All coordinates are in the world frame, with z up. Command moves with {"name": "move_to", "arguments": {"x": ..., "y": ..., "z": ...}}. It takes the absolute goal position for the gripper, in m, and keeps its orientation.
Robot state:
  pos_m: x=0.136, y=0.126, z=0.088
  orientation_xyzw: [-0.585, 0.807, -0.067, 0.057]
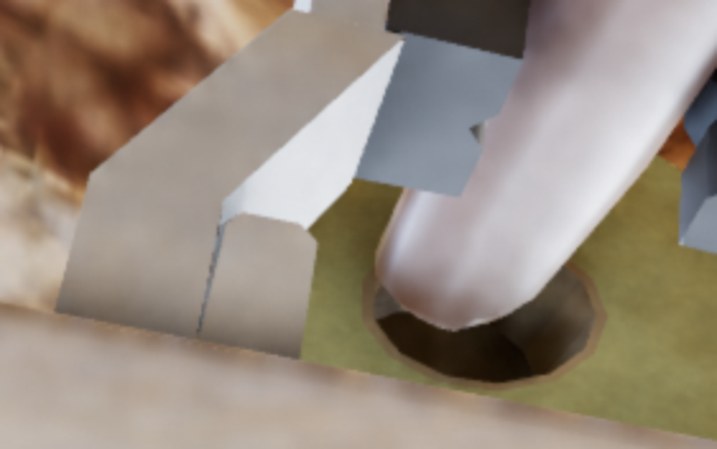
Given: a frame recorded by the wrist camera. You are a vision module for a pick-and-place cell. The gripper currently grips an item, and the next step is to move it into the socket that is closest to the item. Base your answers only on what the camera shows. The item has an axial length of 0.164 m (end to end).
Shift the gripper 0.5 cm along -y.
{"name": "move_to", "arguments": {"x": 0.136, "y": 0.121, "z": 0.088}}
